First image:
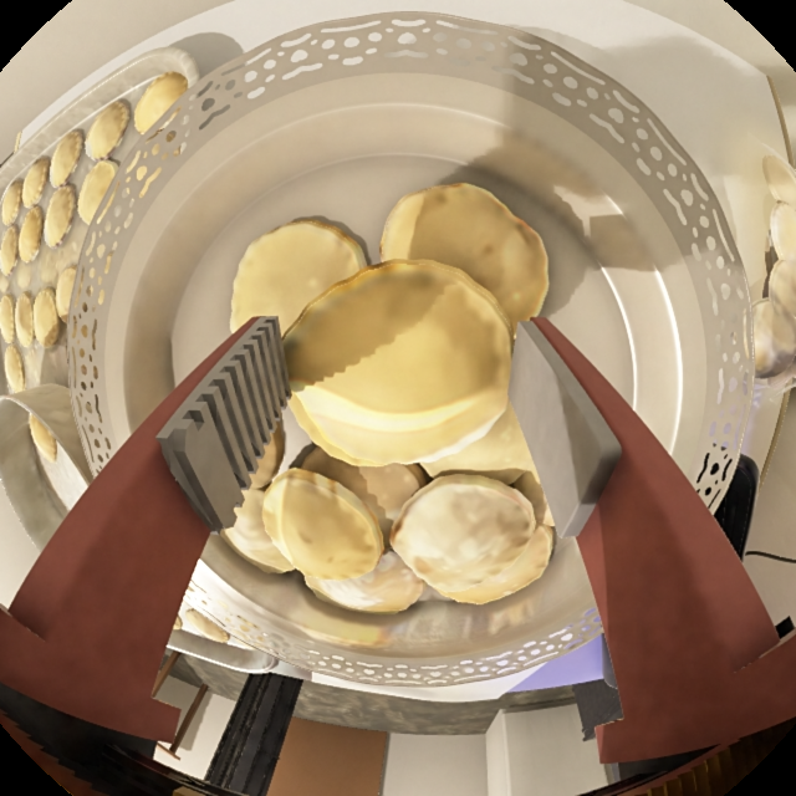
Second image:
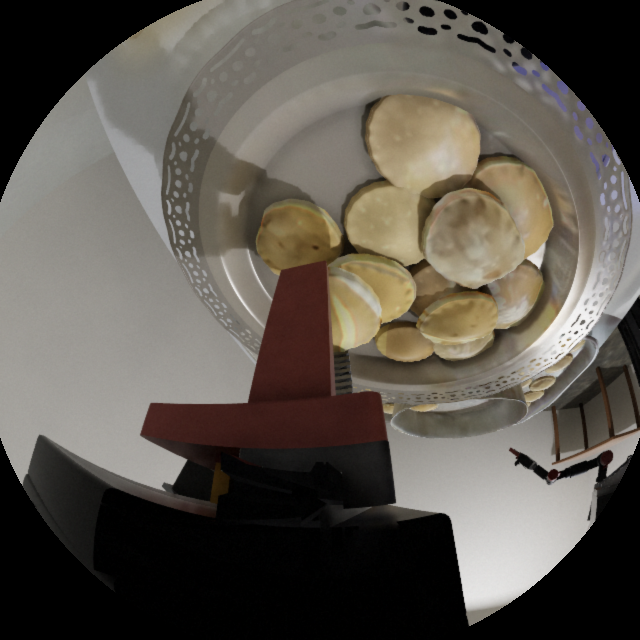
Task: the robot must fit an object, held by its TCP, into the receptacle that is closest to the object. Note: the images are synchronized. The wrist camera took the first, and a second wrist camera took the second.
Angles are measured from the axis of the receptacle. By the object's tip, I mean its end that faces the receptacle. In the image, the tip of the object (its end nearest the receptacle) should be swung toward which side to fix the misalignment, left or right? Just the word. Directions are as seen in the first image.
right

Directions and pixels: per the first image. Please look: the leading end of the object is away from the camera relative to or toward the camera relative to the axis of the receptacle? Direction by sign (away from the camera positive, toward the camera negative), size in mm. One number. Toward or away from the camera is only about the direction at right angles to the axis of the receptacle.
-23.0

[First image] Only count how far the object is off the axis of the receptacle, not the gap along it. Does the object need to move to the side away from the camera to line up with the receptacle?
Yes

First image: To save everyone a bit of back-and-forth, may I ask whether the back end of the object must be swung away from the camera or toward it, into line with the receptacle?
Toward

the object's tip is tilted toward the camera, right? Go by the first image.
yes

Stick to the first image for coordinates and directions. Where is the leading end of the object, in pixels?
[396, 370]

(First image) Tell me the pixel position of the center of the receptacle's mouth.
[382, 426]

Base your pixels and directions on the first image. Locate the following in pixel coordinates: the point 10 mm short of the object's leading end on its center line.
[395, 386]

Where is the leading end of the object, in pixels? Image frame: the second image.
[332, 315]

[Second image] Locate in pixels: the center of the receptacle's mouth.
[381, 296]

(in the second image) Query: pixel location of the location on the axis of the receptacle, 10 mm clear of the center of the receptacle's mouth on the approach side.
[379, 309]

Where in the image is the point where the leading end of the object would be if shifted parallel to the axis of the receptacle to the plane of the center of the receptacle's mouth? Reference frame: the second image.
[340, 287]

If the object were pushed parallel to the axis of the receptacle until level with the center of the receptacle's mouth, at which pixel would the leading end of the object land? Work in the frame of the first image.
[403, 355]

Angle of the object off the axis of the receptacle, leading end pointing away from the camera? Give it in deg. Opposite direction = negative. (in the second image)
5

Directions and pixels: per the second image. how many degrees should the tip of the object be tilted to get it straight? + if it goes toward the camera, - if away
+5°
